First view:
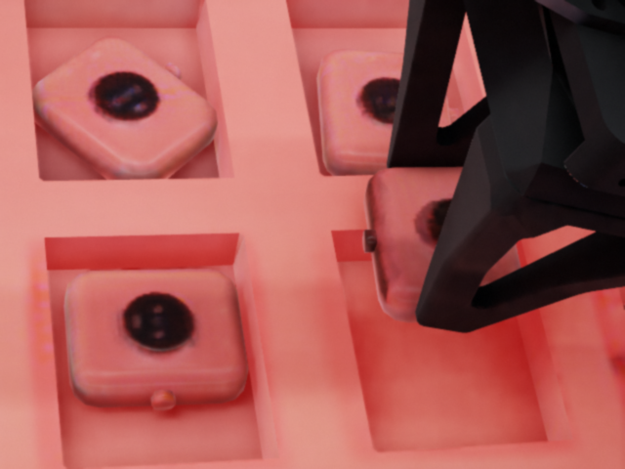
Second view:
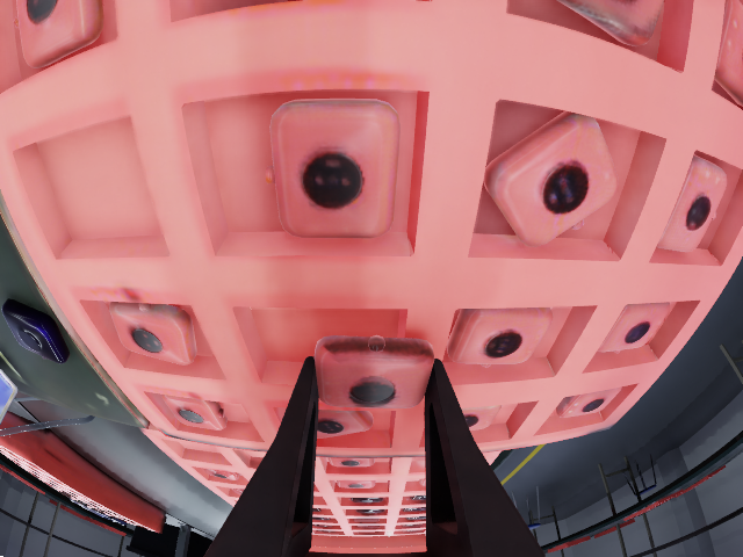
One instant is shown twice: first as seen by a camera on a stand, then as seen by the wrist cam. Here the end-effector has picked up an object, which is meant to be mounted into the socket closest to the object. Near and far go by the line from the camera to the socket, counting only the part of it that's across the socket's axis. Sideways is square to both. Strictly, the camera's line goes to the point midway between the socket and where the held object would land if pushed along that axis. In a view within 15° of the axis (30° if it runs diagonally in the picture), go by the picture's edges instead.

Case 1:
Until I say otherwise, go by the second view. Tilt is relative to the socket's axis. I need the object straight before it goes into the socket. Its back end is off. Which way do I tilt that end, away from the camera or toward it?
Away from the camera.
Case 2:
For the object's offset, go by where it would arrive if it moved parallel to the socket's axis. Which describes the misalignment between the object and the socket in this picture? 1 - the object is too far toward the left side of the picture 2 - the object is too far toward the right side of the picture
2
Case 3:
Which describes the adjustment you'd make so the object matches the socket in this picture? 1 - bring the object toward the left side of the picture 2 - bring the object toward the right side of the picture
1
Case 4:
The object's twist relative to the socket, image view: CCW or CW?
CW
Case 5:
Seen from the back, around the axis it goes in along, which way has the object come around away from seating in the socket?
Clockwise
